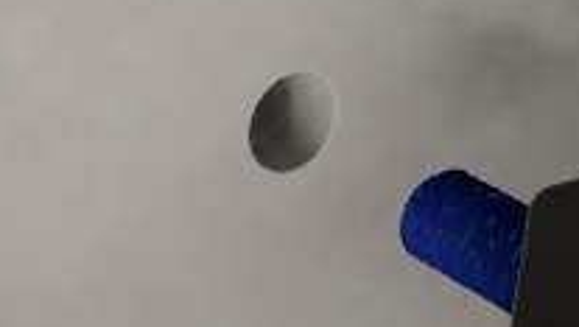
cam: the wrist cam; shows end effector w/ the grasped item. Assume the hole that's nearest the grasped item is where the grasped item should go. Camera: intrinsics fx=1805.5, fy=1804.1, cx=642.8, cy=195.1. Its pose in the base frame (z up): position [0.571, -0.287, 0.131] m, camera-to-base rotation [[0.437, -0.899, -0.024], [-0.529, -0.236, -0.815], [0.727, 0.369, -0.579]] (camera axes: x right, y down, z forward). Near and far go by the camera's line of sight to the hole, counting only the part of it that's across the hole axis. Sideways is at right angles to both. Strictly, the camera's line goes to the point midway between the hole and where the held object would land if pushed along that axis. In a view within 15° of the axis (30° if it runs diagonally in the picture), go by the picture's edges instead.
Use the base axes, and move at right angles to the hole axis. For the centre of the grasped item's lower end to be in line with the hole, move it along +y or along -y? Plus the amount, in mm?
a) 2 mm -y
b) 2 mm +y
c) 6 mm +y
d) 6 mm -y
b
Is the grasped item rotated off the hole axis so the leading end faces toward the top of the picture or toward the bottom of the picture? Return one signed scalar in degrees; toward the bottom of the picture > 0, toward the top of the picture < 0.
0
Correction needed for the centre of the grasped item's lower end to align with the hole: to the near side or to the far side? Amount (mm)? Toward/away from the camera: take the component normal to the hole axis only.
2 mm to the near side
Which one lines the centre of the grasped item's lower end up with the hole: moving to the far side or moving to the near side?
Near side
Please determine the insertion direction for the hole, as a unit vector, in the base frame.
[0.00, 0.00, -1.00]
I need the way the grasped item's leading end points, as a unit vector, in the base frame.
[0.00, -0.01, -1.00]
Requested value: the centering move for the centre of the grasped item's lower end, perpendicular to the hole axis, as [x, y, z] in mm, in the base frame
[0.9, 1.7, 0.0]
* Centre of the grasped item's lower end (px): (436, 212)
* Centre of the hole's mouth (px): (294, 122)
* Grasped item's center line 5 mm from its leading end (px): (478, 236)
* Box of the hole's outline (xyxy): [251, 72, 336, 171]
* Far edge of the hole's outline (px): (327, 141)
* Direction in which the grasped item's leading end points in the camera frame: [-0.72, -0.37, 0.58]
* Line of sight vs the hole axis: 44°
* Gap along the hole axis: 17 mm
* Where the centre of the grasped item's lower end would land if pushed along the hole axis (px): (303, 137)
